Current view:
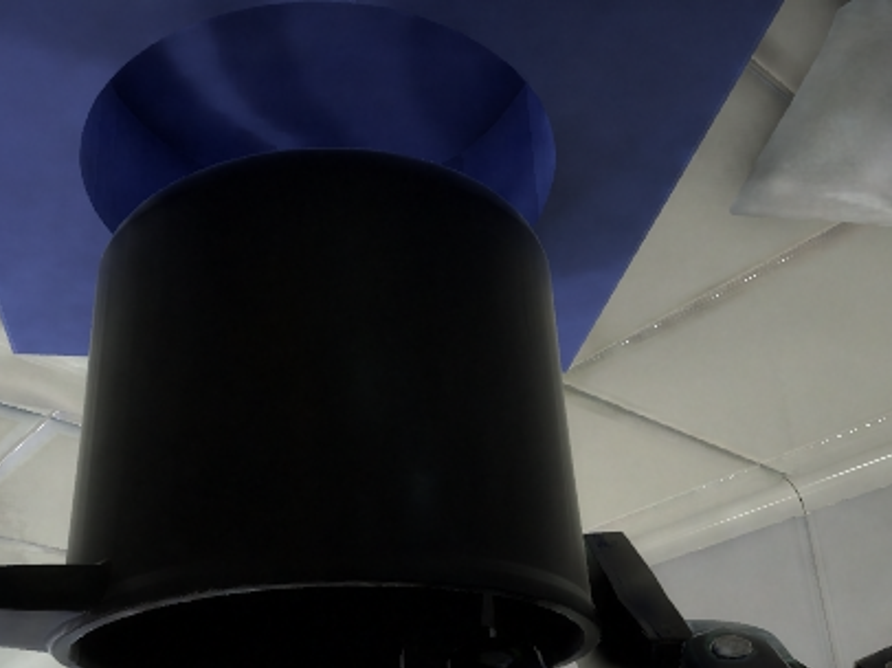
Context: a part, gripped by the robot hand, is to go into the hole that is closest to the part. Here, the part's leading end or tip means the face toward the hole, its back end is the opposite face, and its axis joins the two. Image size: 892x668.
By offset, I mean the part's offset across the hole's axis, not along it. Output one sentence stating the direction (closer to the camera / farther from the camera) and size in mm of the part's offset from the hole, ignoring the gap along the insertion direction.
The part is 6.6 mm farther from the camera.
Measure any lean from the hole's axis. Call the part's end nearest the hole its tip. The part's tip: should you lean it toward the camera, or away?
away
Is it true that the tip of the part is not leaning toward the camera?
No
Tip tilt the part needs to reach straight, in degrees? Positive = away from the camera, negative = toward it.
+2°
